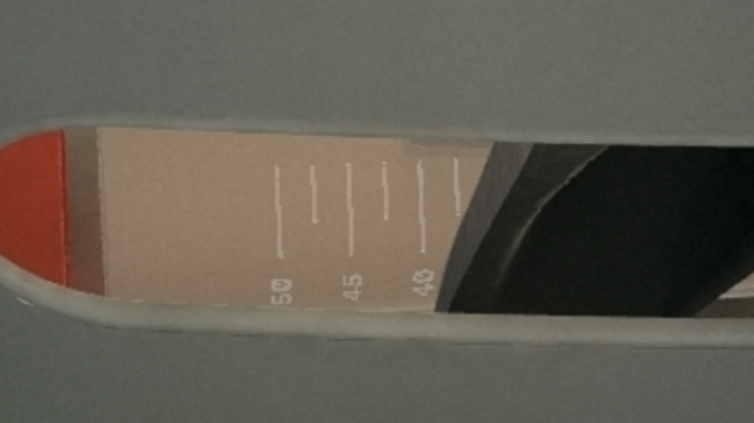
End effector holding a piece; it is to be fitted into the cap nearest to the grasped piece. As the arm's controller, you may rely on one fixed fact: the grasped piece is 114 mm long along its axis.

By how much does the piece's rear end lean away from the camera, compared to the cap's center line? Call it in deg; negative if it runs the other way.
-1
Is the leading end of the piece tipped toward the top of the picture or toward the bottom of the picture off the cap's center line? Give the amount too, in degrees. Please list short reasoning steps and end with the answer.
Leading end at (104, 210)
30 mm back along its center line: (357, 198)
If it were straight, that would be at (356, 201)
The difference has a component of 3.4 px toward the top of the picture
At about 8.37 px/mm, that's 3.4 / 8.37 = 0.4 mm
Its rear end leans asin(0.4 / 30) = 1° that way, so its leading end points toward the bottom of the picture
Answer: Down, 1°
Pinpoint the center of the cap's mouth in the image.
(64, 186)
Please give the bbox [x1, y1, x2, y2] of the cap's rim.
[58, 53, 69, 322]
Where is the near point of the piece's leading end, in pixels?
(100, 211)
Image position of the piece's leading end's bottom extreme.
(110, 336)
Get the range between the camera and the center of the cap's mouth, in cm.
33.3 cm
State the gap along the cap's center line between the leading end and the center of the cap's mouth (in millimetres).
4.6 mm
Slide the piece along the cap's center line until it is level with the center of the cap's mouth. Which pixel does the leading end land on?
(64, 212)
